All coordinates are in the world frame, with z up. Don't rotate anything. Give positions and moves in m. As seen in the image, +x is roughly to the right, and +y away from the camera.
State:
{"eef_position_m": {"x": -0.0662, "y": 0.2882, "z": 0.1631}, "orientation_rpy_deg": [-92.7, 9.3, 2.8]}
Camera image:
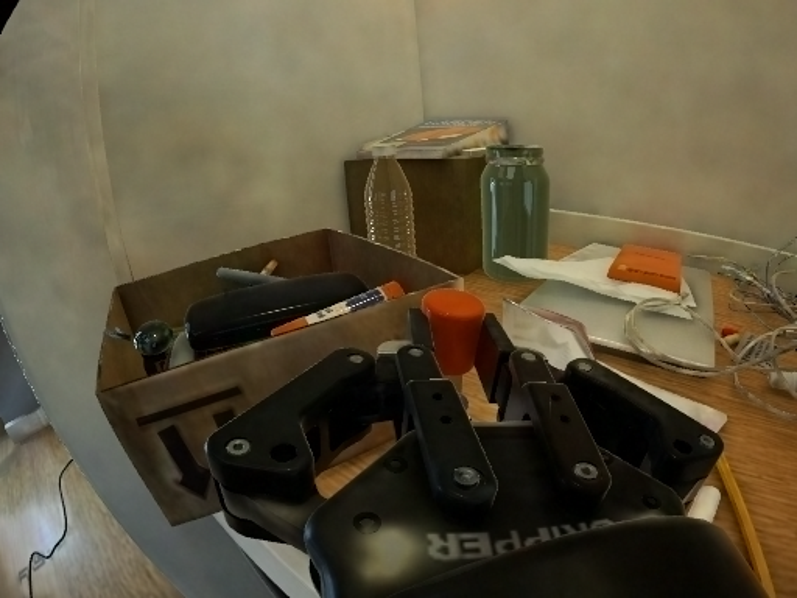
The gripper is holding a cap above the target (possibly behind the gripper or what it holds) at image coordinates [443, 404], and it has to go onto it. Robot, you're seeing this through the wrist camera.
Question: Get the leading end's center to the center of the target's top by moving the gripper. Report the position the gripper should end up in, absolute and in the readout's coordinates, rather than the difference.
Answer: {"x": -0.0677, "y": 0.2761, "z": 0.1471}
